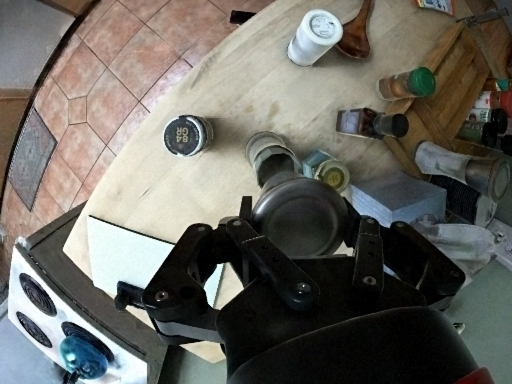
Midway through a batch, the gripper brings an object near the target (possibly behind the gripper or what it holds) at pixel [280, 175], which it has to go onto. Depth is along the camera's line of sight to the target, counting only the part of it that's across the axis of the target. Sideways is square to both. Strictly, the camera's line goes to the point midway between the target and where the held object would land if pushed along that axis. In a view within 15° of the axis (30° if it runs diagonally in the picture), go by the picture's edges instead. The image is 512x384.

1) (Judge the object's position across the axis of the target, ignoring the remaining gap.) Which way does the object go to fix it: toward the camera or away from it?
Toward the camera, 18.4 mm.
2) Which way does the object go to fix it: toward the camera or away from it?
Toward the camera, 18.4 mm.
